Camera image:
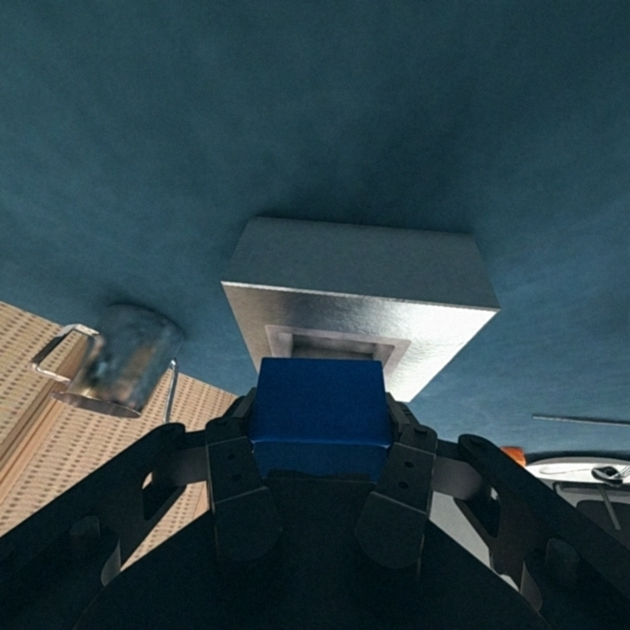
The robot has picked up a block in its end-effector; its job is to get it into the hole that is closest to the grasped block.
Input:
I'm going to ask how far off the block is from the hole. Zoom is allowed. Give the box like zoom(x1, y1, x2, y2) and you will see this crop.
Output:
zoom(190, 260, 450, 520)
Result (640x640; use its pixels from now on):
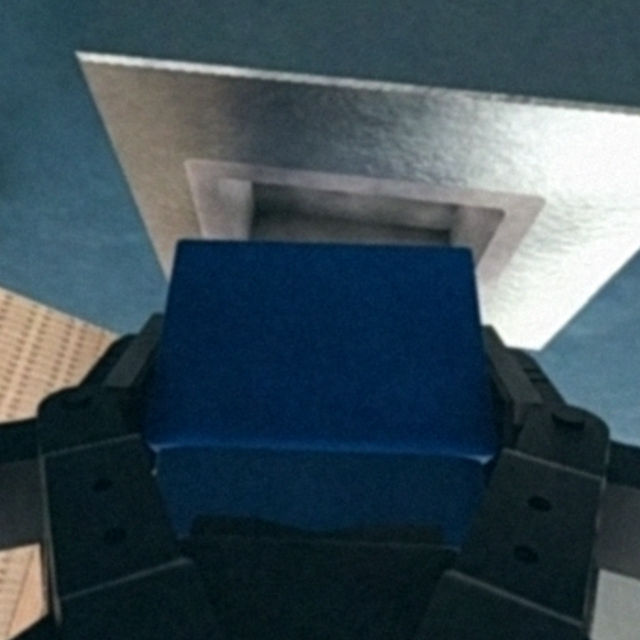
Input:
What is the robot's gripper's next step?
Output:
Swing the block's back end 5 deg left, pivoting on its leading end. Shift the block 6.3 mm right and 1.0 mm towards the camera. Then guide it straight in.
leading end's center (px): (321, 298)
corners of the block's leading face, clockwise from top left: (174, 237), (474, 246), (428, 342), (212, 335)
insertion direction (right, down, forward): [0.12, -0.80, 0.59]
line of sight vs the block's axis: 69 deg
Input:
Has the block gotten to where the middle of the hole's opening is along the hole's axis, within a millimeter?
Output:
no
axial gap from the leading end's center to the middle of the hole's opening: 11.7 mm
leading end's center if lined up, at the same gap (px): (346, 299)
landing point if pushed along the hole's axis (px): (326, 255)
